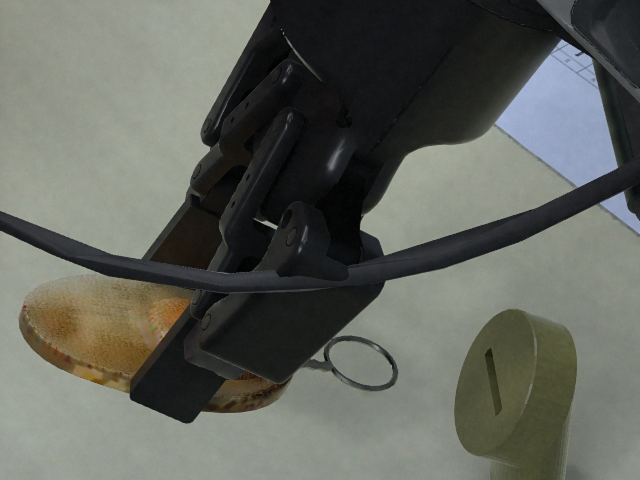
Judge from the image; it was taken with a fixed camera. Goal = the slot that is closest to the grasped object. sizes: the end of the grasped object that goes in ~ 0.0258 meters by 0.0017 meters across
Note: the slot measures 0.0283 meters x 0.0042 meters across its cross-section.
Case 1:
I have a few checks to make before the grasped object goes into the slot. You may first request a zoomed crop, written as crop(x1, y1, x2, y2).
crop(270, 190, 560, 480)
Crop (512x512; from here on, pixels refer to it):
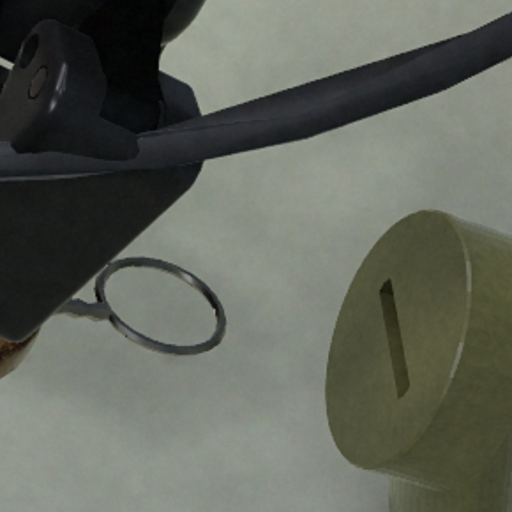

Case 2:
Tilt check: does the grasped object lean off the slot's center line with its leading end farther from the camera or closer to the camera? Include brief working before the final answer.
If it were straight, the grasped object would be seen about 65° from end-on
It's seen about 70° from end-on
Its tail end leans 70 - 65 = 5° farther from the camera, so its leading end points closer to the camera
Answer: Closer

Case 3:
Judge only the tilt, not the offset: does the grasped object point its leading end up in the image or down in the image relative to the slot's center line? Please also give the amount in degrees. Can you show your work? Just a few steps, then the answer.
Leading end at [225, 317]
20 mm back along its center line: [124, 299]
If it were straight, that would be at [131, 288]
The difference has a component of 12.7 px down in the image
At about 5.46 px/mm, that's 12.7 / 5.46 = 2.3 mm
Its tail end leans asin(2.3 / 20) = 7° that way, so its leading end points up in the image
Answer: 7 degrees up

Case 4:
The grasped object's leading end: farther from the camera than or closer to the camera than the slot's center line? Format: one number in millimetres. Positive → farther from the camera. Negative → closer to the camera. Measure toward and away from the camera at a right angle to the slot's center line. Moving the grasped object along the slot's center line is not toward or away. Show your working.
Leading end at [225, 317], slot at [394, 337]
Gap along the axis ≈ 32.9 mm
Pushed straight in, it lands at [376, 363]
Its miss has a component of 9.6 px farther from the camera
Scale that way ≈ 2.5 px/mm
Offset = 9.6 / 2.5 = 3.8 mm
Answer: 3.8

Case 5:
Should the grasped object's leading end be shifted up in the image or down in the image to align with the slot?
Up

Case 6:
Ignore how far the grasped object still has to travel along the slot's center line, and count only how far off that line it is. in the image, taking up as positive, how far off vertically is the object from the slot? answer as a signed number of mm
-5.6 mm

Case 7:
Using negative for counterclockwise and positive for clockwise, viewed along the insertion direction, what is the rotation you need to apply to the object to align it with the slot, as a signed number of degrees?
+6°

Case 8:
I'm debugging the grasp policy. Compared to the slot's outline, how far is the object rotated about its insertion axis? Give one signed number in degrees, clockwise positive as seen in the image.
-6°
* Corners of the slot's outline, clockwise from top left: [390, 275], [410, 388], [398, 401], [378, 289]
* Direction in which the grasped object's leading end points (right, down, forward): [0.94, 0.18, 0.30]
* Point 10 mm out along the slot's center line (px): [349, 323]
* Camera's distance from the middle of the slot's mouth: 72.5 cm
